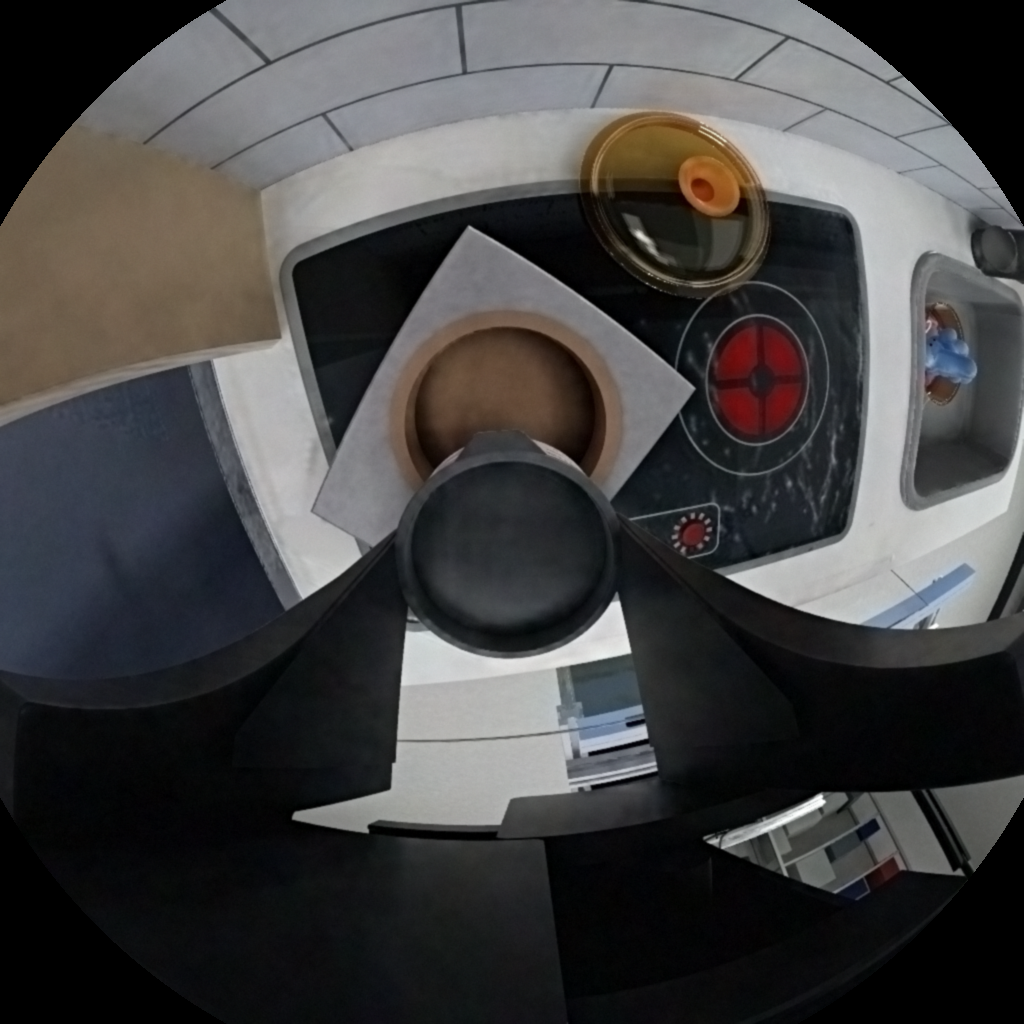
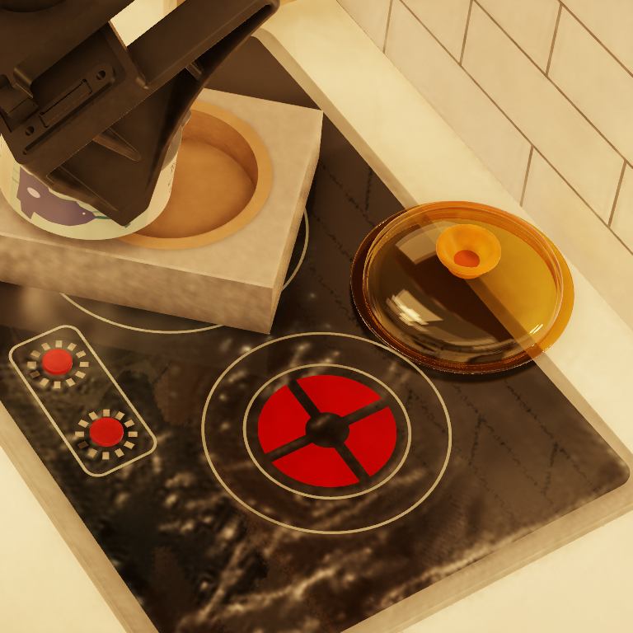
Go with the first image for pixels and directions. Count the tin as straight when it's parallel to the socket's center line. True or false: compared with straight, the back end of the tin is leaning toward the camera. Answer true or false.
true
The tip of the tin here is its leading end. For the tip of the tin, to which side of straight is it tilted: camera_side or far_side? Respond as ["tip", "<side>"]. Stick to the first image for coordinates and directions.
["tip", "far_side"]
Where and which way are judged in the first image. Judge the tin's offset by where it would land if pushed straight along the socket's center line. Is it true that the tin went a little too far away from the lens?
Yes
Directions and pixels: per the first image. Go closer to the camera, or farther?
Closer.
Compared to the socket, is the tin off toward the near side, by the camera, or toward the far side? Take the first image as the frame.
Toward the far side, 33 mm.
